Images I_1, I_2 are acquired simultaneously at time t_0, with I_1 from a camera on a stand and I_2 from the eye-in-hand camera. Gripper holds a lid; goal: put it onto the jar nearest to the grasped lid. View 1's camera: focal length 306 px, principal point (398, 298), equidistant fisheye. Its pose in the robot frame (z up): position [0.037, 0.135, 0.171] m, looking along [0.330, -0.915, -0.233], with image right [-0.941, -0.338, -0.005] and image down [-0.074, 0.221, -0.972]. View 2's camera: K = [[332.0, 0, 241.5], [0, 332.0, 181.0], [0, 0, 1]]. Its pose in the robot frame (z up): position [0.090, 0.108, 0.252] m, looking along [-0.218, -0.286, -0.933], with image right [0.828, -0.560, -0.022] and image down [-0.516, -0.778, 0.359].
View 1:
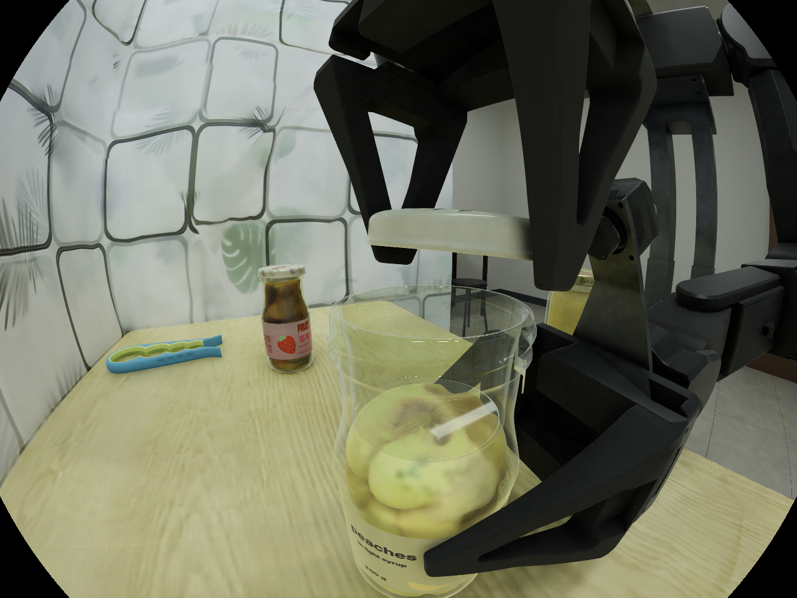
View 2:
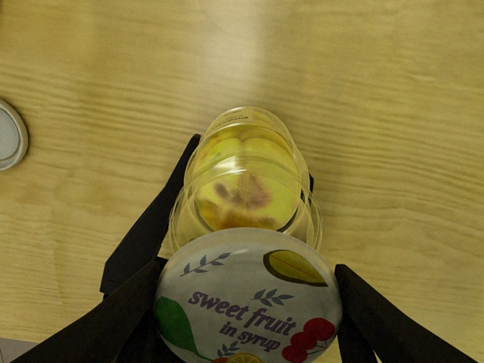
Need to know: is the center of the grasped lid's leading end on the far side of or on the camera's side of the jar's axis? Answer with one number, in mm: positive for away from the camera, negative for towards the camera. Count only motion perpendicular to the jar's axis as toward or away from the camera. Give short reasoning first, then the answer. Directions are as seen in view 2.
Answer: View 2: leading end at (247, 301), jar at (244, 240)
View 1: leading end at (468, 252), jar at (431, 303)
Let g be the gap along the axis, d the offset away from view 2's camera, and s the offset to the right in view 2
s ≈ 1.2 mm
In view 2 it looks 19.6 mm out along the axis: 0.52 g + 0.86 d - 0.01 s = 19.6
In view 1 it looks 15.0 mm out along the axis: 0.97 g + 0.16 d + 0.18 s = 15.0
Solving: g = 12.8 mm, d = 15.1 mm
=> 15.1
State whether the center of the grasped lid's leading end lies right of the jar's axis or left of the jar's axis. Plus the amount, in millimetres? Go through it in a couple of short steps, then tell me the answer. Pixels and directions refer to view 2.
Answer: Leading end at (247, 301), jar at (244, 240)
Gap along the axis ≈ 12.7 mm
Pushed straight on, it lands at (247, 277)
Its miss has a component of 3.4 px right
Scale that way ≈ 2.8 px/mm
Offset = 3.4 / 2.8 = 1.2 mm
=> Right, 1.2 mm
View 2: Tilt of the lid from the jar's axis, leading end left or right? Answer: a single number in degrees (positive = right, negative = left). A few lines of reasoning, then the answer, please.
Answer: Leading end at (247, 301)
10 mm back along its center line: (246, 326)
If it were straight, that would be at (247, 324)
The difference has a component of 0.0 px left
At about 3.31 px/mm, that's 0.0 / 3.31 = 0.0 mm
Its rear end leans asin(0.0 / 10) = 0° that way
=> 0
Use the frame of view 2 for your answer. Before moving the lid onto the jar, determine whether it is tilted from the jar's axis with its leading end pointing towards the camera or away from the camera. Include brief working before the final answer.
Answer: If it were straight, the lid would be seen about 41° from end-on
It's seen about 46° from end-on
Its rear end leans 46 - 41 = 5° away from the camera, so its leading end points towards the camera
=> Towards
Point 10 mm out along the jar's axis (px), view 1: (432, 265)
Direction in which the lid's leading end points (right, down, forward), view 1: [-0.07, 0.98, 0.18]
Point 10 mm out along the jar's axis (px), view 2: (244, 257)
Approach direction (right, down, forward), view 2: [0.02, -0.36, 0.93]
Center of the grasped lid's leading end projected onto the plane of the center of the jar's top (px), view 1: (467, 294)
